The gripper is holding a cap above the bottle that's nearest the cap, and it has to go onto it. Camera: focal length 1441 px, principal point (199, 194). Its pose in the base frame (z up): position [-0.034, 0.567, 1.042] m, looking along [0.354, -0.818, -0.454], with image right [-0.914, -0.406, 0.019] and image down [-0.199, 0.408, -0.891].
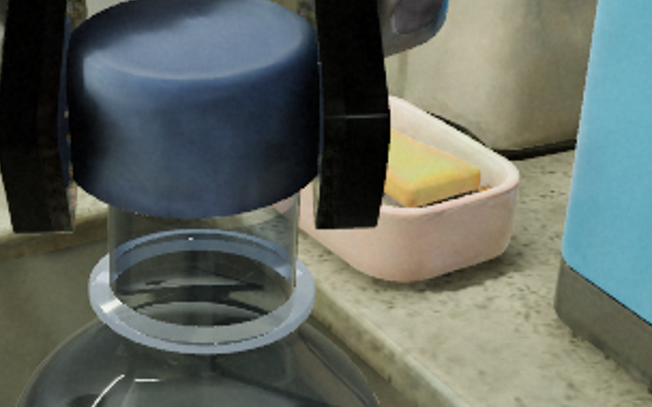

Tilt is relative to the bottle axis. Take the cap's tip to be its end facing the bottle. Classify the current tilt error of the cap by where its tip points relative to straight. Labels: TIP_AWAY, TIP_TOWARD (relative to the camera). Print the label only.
TIP_AWAY

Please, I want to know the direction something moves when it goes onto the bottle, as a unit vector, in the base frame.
[0.00, 0.00, -1.00]

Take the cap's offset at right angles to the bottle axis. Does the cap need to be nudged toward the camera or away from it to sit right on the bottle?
Away from it

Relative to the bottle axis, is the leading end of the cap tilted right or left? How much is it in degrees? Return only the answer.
2° right

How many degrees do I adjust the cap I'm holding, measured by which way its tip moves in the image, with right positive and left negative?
-2°

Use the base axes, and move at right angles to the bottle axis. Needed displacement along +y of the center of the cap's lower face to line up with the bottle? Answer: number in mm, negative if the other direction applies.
-3.3

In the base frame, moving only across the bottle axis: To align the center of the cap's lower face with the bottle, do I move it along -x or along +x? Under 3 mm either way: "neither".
neither

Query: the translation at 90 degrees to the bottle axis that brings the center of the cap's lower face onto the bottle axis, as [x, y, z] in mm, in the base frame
[0.1, -3.3, 0.0]
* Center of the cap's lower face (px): (195, 153)
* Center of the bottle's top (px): (202, 277)
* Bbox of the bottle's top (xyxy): [89, 223, 315, 338]
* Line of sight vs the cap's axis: 62°
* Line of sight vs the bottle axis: 60°
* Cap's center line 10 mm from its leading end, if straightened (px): (196, 77)
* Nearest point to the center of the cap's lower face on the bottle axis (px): (205, 143)
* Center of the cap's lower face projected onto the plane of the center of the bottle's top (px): (192, 289)
